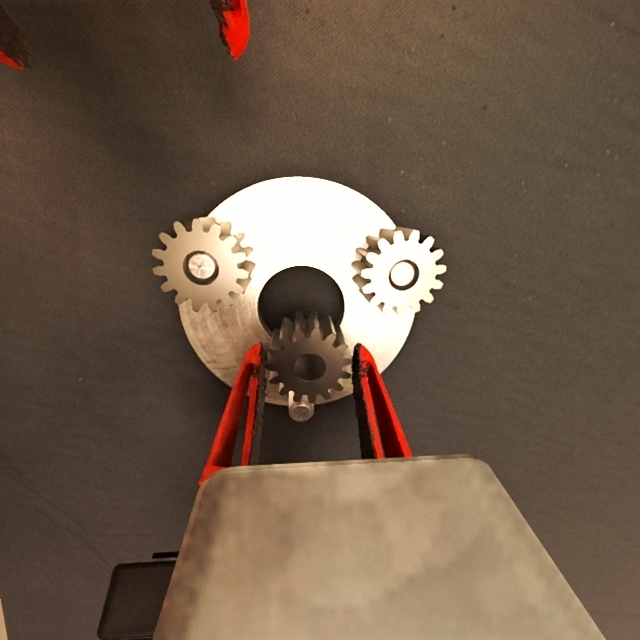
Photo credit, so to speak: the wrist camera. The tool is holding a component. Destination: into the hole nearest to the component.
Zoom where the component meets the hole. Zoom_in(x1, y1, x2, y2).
zoom_in(200, 200, 450, 450)
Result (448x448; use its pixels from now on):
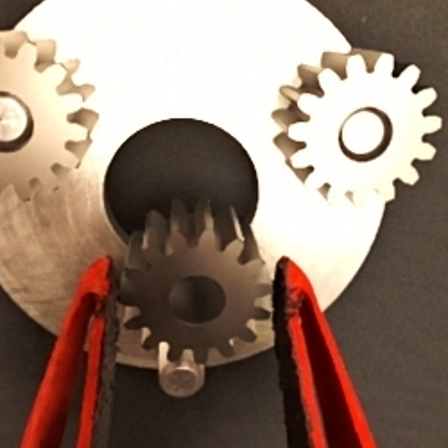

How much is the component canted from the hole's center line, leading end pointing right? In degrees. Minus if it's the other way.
1

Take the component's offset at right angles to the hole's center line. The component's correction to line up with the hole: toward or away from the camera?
Toward

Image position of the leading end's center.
[193, 259]

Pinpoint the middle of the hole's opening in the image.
[182, 194]

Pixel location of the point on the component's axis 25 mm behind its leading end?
[196, 299]

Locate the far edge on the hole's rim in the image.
[190, 264]

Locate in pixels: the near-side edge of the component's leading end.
[187, 196]

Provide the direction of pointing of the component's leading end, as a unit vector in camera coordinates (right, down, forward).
[-0.07, -0.36, 0.93]

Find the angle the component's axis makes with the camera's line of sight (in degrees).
26°

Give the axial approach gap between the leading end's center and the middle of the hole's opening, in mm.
11.0 mm

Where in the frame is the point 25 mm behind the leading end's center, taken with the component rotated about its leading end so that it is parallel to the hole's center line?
[198, 299]

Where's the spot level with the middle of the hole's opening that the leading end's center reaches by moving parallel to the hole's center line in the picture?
[192, 245]
